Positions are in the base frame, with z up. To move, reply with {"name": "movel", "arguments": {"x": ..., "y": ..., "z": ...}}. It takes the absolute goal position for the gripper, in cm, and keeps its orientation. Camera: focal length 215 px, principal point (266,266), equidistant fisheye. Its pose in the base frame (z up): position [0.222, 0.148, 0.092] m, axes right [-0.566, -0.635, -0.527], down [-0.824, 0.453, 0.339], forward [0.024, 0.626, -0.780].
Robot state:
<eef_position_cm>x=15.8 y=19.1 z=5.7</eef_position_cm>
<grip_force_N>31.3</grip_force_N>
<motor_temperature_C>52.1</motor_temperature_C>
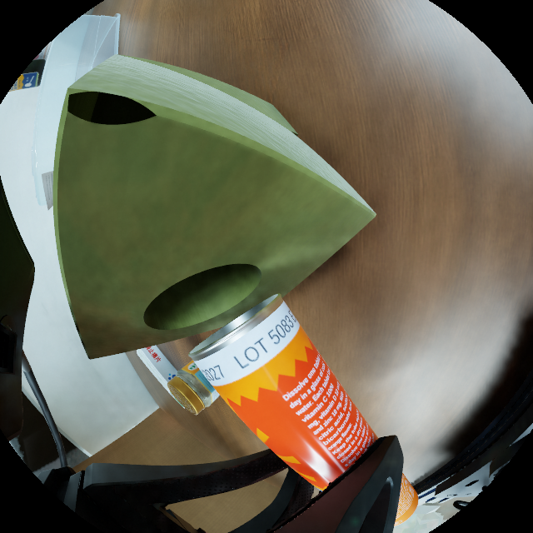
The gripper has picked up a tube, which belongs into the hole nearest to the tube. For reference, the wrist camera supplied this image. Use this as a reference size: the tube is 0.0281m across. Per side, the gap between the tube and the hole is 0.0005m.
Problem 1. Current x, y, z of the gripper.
x=15.8 y=19.1 z=5.7
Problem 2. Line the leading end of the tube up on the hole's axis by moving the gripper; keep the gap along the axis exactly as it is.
{"name": "movel", "arguments": {"x": 16.1, "y": 18.7, "z": 6.4}}
